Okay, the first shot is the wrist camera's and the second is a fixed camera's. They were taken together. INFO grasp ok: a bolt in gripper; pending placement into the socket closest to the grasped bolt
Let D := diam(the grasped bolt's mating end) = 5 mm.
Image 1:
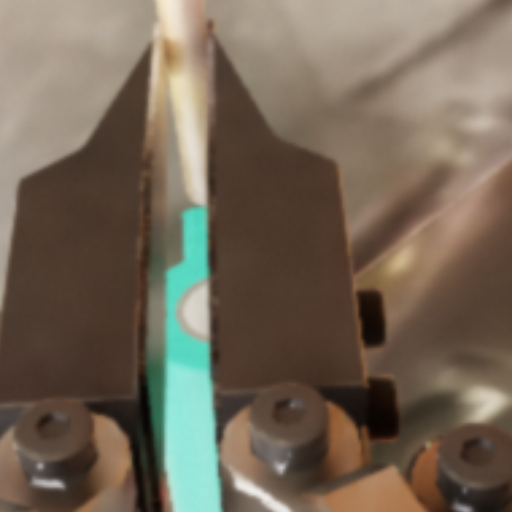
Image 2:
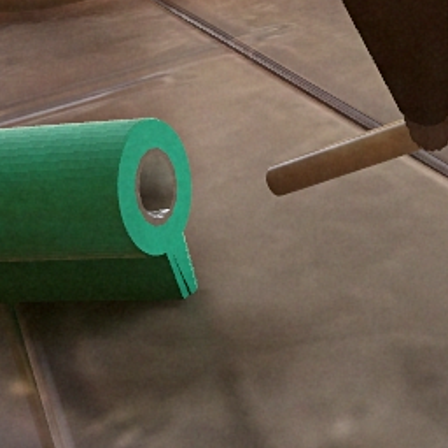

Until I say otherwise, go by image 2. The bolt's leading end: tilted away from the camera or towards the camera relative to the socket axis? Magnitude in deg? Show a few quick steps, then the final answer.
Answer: If it were straight, the bolt would be seen about 64° from end-on
It's seen about 58° from end-on
Its rear end leans 64 - 58 = 6° towards the camera, so its leading end points away from the camera
Answer: Away, 6 deg

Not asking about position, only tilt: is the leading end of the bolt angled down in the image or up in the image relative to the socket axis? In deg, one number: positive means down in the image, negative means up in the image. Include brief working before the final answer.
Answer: Leading end at (274, 181)
20 mm back along its center line: (388, 142)
If it were straight, that would be at (399, 174)
The difference has a component of 32.5 px up in the image
At about 7.0 px/mm, that's 32.5 / 7.0 = 4.6 mm
Its rear end leans asin(4.6 / 20) = 13° that way, so its leading end points down in the image
Answer: 13

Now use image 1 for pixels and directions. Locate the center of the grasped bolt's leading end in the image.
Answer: (206, 190)

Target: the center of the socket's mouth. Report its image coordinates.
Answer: (221, 308)

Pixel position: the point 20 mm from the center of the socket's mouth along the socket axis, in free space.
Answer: (204, 192)

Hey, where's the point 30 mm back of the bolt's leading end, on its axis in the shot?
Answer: (184, 35)

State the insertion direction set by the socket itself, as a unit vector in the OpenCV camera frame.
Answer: [0.07, 0.83, 0.55]

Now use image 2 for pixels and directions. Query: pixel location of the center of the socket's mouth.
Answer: (156, 186)

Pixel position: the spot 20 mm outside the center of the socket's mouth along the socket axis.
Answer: (273, 180)

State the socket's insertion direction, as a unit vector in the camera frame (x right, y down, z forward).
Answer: [-0.95, 0.07, 0.30]

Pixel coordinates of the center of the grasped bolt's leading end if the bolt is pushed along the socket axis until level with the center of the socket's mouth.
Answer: (155, 187)

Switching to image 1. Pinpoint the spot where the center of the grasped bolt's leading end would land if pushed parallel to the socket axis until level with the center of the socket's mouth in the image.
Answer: (223, 308)

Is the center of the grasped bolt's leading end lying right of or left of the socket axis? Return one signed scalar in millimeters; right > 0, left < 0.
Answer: 0.3

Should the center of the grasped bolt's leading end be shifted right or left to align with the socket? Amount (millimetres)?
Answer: Left, 0.3 mm

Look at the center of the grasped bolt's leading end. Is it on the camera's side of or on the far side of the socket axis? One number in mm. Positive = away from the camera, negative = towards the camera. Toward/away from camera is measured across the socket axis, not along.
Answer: -0.1

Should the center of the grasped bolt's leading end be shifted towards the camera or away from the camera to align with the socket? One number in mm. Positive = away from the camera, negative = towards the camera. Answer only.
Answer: 0.1
